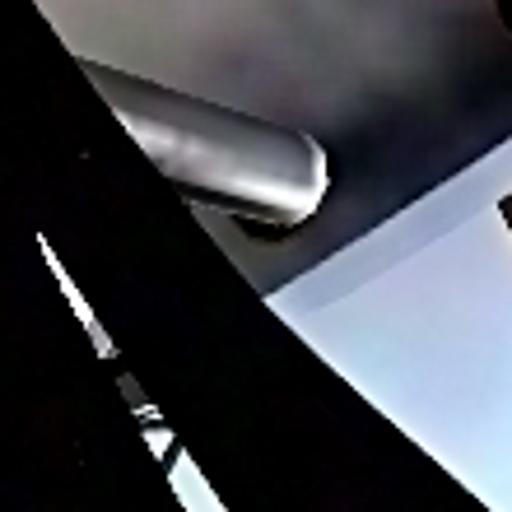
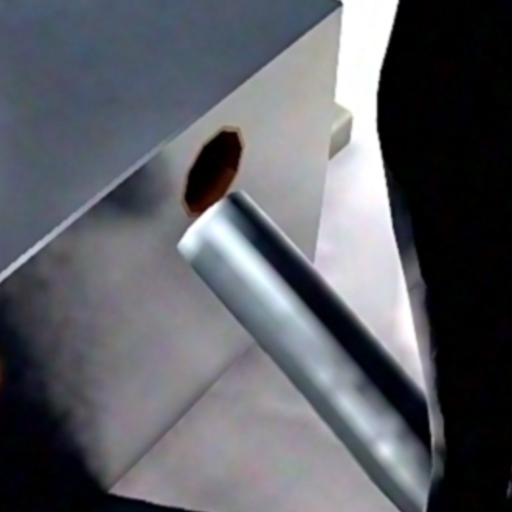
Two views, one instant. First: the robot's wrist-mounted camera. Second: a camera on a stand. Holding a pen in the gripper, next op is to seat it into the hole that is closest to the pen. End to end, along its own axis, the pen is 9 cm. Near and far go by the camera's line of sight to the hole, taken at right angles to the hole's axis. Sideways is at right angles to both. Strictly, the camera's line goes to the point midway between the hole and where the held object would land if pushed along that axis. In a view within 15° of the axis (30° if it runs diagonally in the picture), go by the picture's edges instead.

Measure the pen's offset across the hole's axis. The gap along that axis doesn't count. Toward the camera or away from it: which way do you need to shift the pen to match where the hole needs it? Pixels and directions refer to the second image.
Away

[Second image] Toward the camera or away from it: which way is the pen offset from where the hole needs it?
Toward

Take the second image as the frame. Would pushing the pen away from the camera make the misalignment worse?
No

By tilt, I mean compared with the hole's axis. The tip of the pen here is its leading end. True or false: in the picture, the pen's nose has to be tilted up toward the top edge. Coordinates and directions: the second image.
False

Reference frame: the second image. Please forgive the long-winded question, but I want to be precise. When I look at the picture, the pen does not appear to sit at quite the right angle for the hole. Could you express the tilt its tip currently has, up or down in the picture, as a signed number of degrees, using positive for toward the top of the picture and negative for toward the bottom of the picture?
+17°

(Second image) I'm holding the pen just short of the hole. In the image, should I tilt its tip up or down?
Down

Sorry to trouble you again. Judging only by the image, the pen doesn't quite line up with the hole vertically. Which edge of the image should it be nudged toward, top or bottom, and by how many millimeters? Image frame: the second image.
Top, 5.0 mm

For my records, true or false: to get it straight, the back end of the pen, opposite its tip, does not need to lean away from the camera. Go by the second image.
True

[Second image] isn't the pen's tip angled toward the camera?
yes
